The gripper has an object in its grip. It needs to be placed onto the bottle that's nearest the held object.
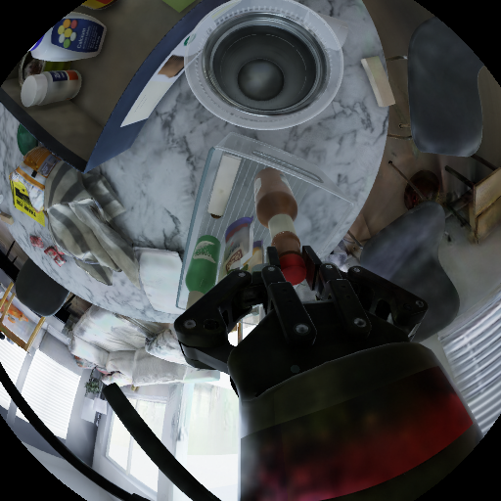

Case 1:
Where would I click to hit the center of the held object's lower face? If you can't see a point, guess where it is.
[289, 265]
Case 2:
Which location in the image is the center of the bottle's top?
[289, 261]
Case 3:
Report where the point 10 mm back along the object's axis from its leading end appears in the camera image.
[291, 274]
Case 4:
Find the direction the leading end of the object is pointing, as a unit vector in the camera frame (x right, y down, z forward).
[0.00, -0.65, 0.76]
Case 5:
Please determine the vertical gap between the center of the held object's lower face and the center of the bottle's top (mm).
3 mm
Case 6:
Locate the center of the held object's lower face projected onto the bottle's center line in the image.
[289, 263]
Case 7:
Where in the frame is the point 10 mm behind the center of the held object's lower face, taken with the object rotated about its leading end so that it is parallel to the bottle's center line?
[291, 274]
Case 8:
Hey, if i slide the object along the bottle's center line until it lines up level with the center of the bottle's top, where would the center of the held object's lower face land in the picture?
[289, 262]
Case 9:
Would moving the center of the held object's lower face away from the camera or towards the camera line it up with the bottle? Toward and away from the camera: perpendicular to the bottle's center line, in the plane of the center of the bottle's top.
Towards
